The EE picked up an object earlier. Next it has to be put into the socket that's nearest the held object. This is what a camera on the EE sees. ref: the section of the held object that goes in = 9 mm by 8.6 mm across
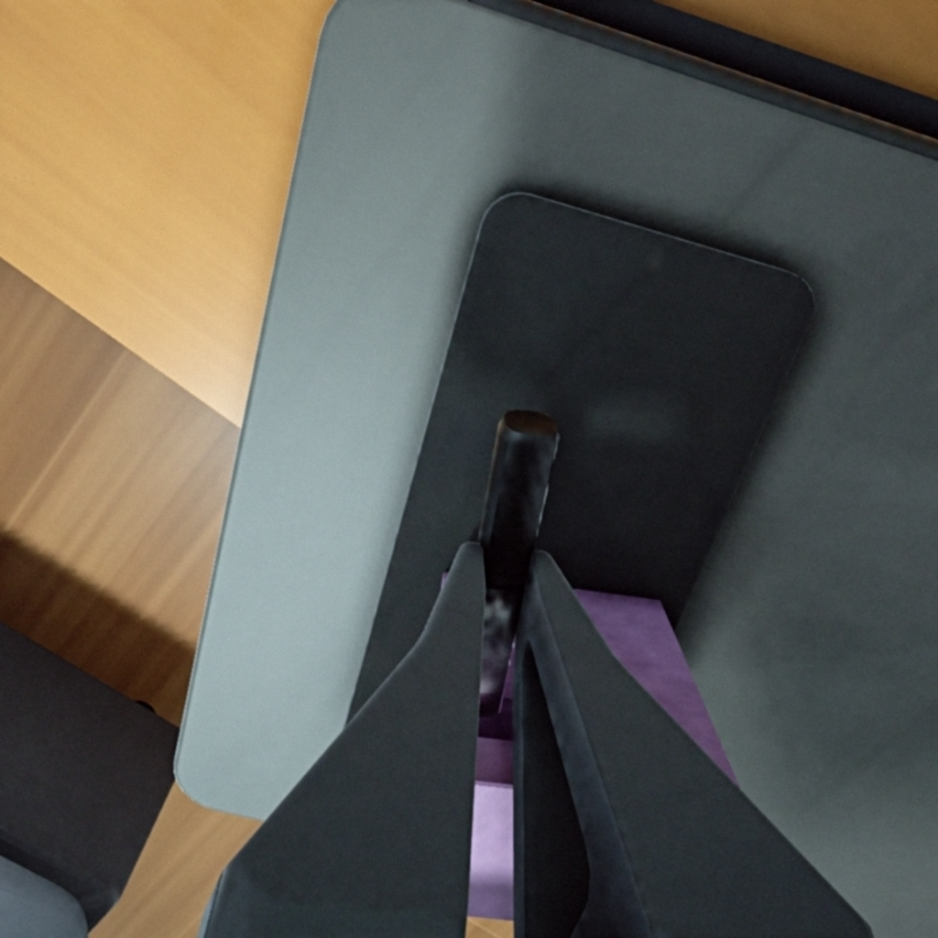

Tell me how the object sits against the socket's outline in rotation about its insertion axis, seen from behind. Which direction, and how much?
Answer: Counterclockwise, 6 degrees
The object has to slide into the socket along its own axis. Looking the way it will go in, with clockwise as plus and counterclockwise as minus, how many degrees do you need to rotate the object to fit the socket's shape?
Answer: +6°
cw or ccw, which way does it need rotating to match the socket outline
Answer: cw
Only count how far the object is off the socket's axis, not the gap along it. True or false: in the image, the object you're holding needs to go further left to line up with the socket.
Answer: False
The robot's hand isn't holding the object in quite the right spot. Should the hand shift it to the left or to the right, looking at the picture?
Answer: It should shift it to the right.
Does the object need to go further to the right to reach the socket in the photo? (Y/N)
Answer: Y
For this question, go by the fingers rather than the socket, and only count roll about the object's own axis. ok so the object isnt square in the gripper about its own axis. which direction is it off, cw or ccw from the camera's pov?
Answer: ccw
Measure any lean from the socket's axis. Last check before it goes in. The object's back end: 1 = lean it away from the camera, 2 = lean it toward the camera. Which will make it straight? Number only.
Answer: 1
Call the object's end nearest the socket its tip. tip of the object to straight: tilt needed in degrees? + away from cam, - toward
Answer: -9°
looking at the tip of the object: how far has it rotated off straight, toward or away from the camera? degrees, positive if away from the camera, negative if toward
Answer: +9°
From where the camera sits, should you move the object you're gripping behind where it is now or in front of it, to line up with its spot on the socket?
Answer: In front
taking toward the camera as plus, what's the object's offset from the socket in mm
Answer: -1.5 mm
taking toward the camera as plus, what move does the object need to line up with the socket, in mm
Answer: +1.5 mm
